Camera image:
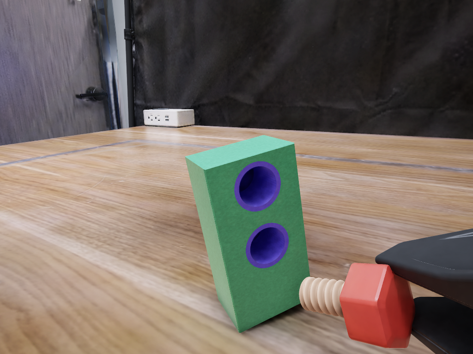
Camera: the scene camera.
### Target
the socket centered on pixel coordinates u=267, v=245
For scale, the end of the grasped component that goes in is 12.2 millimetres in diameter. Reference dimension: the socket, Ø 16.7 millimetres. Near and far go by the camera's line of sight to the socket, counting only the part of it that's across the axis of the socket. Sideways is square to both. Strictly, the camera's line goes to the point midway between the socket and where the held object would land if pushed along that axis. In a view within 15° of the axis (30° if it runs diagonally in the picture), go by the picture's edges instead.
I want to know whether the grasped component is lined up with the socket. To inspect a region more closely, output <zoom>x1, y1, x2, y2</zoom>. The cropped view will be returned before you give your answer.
<zoom>200, 94, 460, 354</zoom>
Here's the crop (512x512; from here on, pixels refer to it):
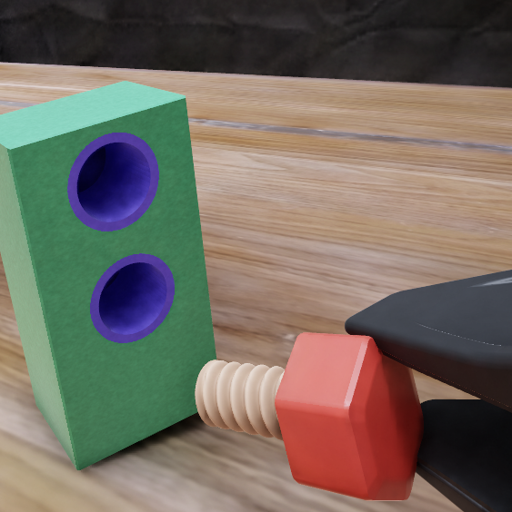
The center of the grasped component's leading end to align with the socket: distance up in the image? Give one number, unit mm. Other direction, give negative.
+3.7
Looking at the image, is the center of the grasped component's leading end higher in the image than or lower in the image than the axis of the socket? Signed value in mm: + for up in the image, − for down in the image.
-3.7
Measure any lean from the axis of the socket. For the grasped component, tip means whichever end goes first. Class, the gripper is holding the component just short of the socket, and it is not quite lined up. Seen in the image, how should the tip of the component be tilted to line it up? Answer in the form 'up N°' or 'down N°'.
up 28°
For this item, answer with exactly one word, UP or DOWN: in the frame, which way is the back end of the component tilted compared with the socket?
UP
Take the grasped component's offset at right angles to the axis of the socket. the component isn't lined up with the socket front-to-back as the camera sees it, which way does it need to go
forward, toward the camera
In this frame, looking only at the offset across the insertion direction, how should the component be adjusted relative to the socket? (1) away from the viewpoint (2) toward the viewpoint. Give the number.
2
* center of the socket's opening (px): [133, 298]
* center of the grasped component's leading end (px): [211, 392]
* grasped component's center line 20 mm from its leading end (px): [307, 406]
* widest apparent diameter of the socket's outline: 78 px
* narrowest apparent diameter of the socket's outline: 61 px
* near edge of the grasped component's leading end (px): [193, 377]
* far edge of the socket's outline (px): [155, 319]
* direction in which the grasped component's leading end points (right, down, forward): [-0.65, 0.14, 0.74]
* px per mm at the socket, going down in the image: 4.6
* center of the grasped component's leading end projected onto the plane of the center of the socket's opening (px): [152, 337]
